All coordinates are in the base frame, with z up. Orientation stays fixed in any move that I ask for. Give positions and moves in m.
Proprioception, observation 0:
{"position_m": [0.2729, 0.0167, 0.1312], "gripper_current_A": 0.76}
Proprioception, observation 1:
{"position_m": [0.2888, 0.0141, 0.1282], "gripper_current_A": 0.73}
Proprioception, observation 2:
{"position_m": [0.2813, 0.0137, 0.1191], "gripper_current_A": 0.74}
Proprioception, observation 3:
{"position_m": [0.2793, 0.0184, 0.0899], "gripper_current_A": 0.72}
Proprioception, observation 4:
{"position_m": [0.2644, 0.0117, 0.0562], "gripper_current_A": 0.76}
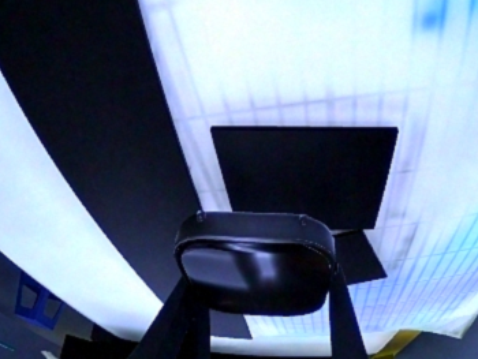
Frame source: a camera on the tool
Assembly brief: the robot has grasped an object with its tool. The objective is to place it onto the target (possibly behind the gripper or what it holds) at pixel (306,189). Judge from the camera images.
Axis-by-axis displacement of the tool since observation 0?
[-0.0085, -0.0050, -0.0750]

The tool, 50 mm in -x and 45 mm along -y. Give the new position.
[0.2144, -0.0333, 0.0562]

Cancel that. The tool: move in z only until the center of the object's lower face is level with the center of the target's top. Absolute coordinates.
[0.2644, 0.0117, 0.0351]
